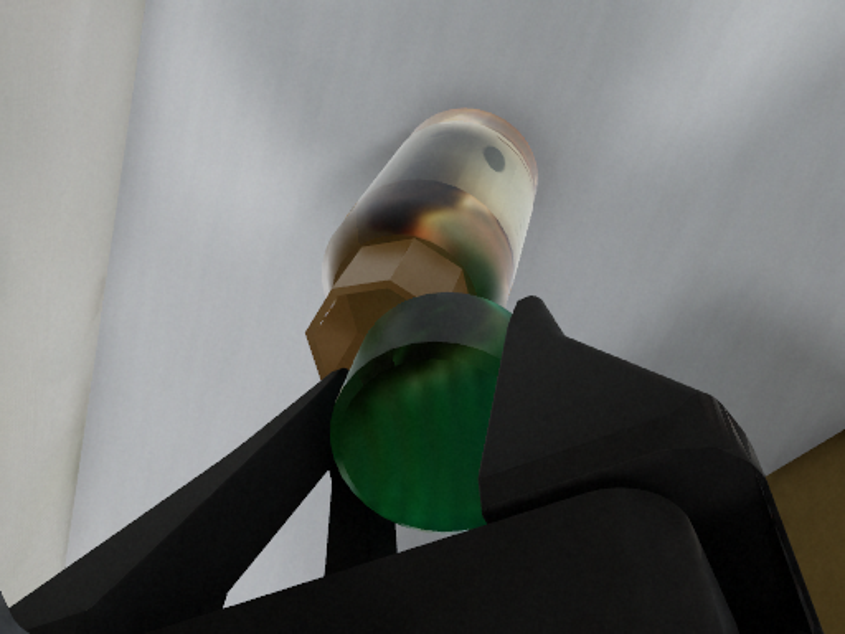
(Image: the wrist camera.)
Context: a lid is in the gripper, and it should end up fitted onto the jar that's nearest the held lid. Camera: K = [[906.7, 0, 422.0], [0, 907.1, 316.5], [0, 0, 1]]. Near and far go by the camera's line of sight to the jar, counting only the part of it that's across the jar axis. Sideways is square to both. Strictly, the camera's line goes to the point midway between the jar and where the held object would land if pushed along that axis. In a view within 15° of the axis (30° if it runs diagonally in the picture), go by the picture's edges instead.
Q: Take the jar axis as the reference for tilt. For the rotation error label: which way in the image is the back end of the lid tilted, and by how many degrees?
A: Right, 2°

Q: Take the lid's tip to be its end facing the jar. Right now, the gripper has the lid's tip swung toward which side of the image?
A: Left

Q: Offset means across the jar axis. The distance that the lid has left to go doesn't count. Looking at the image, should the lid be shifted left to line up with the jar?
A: Yes

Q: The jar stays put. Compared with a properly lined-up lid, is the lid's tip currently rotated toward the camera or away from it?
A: The tip is rotated 8° away from the camera.

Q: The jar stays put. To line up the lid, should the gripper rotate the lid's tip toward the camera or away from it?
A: Rotate the tip 8° toward the camera.

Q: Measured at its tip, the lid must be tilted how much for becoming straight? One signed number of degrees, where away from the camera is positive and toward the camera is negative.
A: -8°
